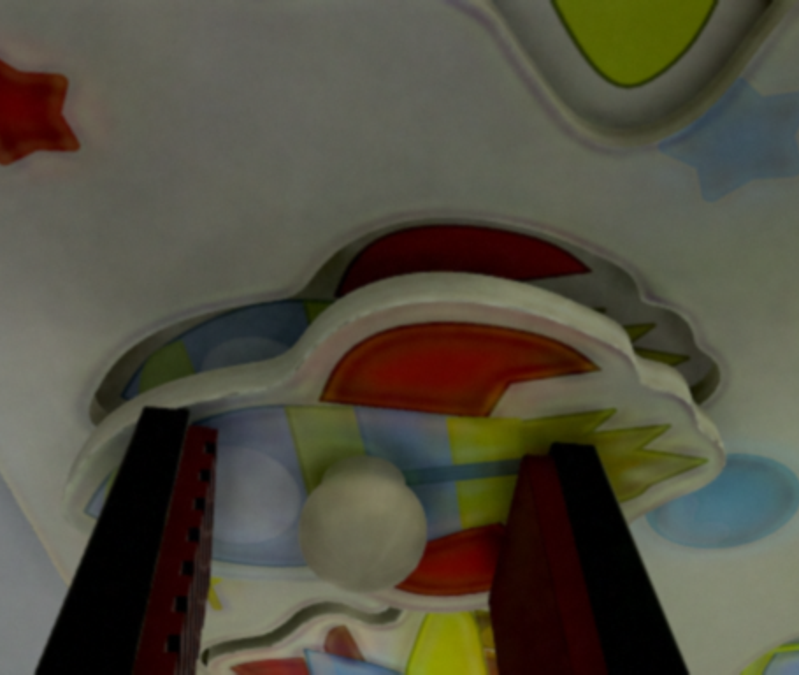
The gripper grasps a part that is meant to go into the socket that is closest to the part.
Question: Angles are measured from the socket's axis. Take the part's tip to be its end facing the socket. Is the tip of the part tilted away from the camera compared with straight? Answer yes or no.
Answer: yes

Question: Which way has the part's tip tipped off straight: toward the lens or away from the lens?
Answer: Away from the lens, by 4°.

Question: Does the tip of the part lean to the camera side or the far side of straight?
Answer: It leans to the far side, by 4°.

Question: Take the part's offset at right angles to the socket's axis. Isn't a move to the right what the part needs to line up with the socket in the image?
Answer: Yes

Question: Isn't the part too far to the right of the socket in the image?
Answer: No

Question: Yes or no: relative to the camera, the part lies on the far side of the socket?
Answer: Yes

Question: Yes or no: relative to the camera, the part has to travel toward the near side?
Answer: Yes

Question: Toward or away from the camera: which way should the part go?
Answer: Toward the camera
